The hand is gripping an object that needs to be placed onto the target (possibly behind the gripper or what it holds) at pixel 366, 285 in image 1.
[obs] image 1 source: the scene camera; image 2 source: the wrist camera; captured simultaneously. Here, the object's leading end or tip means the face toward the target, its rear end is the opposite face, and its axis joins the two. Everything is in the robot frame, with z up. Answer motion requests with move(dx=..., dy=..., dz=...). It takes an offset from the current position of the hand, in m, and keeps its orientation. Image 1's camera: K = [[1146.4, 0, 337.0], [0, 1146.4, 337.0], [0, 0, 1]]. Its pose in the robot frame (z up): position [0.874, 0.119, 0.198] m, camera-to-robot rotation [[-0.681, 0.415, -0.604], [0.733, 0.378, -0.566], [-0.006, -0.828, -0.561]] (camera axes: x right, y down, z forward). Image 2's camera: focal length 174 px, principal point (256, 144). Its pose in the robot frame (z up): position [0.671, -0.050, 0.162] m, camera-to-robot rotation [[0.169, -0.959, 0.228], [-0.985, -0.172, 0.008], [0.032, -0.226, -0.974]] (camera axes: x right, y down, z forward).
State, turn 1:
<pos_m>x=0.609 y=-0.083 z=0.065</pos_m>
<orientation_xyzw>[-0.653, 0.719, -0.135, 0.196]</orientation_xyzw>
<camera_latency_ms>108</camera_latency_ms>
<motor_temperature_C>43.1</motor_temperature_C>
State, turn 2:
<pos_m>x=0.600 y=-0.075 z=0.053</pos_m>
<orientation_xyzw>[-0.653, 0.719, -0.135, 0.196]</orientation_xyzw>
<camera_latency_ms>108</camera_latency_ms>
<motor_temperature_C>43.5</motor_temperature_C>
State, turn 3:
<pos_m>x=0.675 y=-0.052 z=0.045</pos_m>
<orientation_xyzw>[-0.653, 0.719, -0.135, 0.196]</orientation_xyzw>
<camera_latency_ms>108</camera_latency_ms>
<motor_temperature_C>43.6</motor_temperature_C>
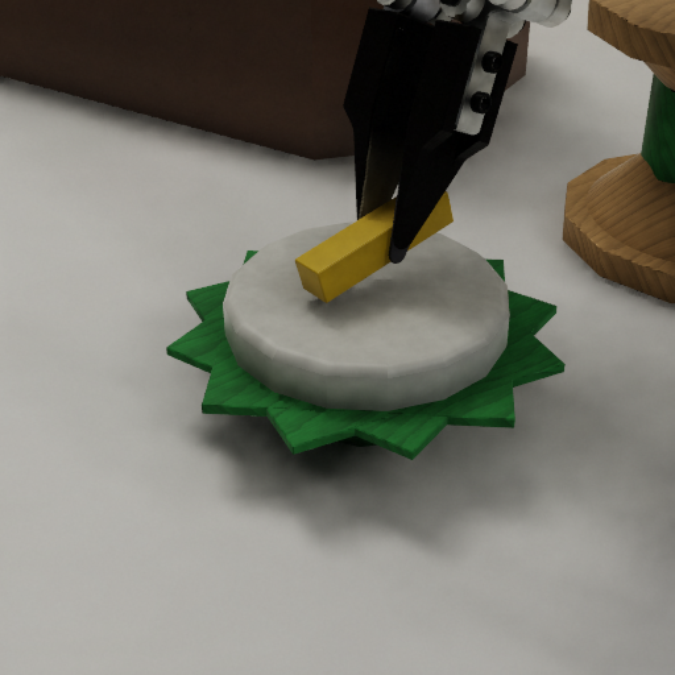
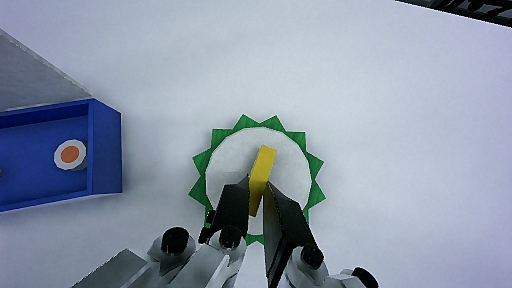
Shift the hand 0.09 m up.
move(dx=0.000, dy=0.000, dz=0.090)
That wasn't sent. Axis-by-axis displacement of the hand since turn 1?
x=0.066 y=0.031 z=-0.020
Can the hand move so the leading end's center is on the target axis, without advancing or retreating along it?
move(dx=0.003, dy=-0.002, dz=0.000)
